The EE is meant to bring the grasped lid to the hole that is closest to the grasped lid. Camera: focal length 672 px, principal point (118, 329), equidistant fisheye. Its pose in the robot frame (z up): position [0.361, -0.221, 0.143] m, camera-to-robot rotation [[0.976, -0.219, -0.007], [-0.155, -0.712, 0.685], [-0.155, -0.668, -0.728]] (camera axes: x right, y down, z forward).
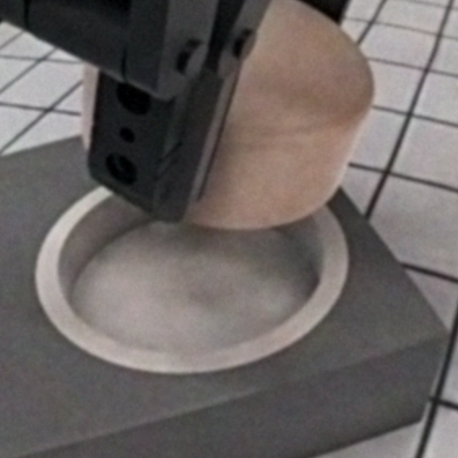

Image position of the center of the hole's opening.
(190, 248)
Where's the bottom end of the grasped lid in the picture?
(215, 131)
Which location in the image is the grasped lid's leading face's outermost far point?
(209, 58)
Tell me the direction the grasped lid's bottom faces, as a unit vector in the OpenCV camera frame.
[-0.07, 0.55, 0.83]
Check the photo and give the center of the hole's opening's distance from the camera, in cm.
16.6 cm
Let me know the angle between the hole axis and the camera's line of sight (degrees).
49
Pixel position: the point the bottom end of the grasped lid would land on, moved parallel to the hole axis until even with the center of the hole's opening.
(221, 211)
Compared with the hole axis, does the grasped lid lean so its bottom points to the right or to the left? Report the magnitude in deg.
13° left
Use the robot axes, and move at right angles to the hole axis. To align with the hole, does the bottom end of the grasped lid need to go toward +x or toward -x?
-x
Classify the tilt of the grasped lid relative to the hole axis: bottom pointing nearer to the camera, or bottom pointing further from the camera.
Further
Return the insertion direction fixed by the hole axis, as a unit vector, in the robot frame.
[0.00, 0.00, -1.00]
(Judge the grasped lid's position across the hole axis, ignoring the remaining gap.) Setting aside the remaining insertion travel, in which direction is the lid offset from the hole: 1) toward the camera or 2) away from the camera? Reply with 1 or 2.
2
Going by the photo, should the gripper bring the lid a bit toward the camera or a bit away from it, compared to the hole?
A bit toward the camera, 13.7 mm.
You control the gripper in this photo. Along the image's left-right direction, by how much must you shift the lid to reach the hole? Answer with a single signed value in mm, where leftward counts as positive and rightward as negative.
+8.8 mm
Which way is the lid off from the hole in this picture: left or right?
right
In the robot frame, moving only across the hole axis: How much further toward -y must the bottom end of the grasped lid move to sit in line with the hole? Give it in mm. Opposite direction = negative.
11.7
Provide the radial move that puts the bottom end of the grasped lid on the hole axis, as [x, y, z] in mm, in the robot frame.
[-11.3, -11.7, 0.0]
